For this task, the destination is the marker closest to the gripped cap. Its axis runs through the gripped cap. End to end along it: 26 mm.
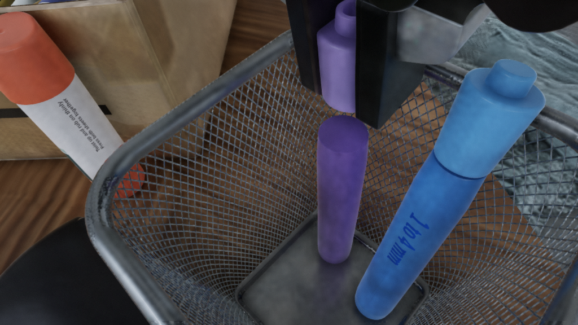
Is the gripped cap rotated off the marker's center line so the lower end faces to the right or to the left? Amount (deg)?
1° right

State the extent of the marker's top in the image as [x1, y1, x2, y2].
[318, 114, 368, 153]

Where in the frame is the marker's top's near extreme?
(341,153)

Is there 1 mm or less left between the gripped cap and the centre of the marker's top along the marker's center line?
no

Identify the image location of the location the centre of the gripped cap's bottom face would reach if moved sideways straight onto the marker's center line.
(346,103)

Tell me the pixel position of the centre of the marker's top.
(343,133)

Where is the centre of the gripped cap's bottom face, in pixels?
(349,93)

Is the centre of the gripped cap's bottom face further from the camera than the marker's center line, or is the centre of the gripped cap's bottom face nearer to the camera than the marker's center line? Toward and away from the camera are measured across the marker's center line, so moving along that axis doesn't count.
further

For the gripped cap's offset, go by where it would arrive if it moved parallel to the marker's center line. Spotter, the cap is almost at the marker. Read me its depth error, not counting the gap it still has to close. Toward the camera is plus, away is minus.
-4 mm

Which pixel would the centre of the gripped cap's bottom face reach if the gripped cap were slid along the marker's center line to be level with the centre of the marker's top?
(346,123)

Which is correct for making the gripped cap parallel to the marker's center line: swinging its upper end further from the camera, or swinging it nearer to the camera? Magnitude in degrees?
0°
